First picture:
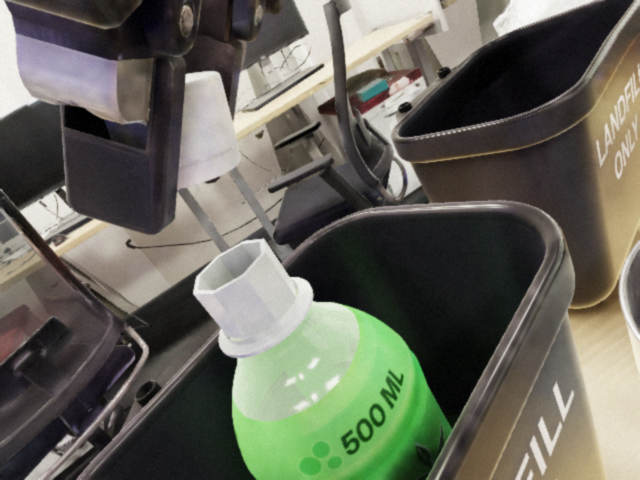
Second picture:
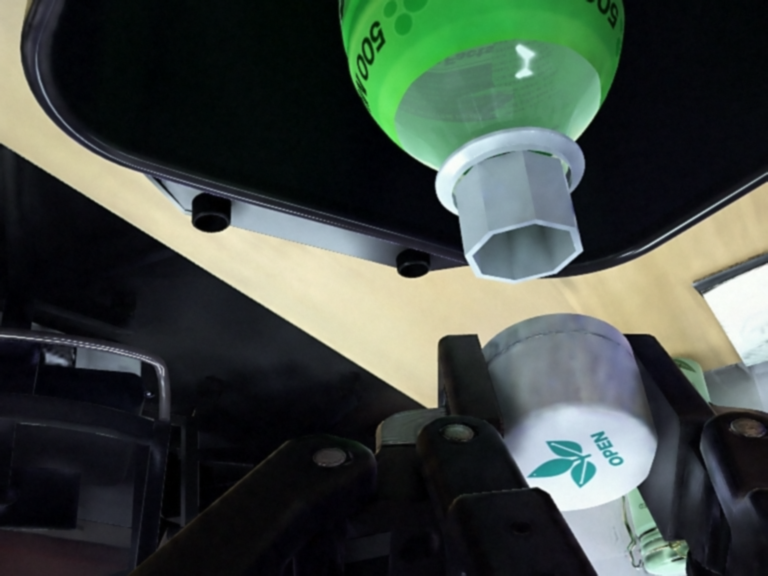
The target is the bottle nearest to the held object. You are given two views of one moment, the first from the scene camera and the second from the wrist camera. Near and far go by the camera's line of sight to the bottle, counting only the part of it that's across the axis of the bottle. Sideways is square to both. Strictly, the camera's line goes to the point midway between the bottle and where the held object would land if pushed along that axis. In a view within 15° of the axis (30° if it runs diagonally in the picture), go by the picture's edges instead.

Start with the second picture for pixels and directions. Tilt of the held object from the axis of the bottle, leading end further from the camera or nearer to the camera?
further
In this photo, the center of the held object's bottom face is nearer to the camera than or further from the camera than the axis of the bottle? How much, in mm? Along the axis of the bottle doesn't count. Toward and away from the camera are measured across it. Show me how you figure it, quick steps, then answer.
The second picture: leading end at [551, 370], bottle at [524, 253]
The first picture: leading end at [182, 171], bottle at [229, 265]
Let g be the gap along the axis, d the offset away from the second picture's camera, and s the offset to the right in the second picture
s ≈ 0.8 mm
In the second picture it looks 22.0 mm out along the axis: 0.86 g + 0.51 d = 22.0
In the first picture it looks 4.3 mm across the axis (right is positive): -0.93 d - 0.38 s = 4.3
Solving: g = 28.5 mm, d = -5.0 mm
So: nearer, 5.0 mm
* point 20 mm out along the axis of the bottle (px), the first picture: [186, 207]
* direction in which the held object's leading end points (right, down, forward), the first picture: [0.15, 0.88, 0.46]
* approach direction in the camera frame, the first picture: [0.46, 0.78, 0.42]
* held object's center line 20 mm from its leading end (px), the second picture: [569, 458]
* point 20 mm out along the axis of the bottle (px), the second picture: [540, 341]
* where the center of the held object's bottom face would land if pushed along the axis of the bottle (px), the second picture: [525, 240]
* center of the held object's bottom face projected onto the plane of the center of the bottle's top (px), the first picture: [244, 258]
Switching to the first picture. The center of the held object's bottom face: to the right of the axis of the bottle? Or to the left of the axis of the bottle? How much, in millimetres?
right, 4.3 mm
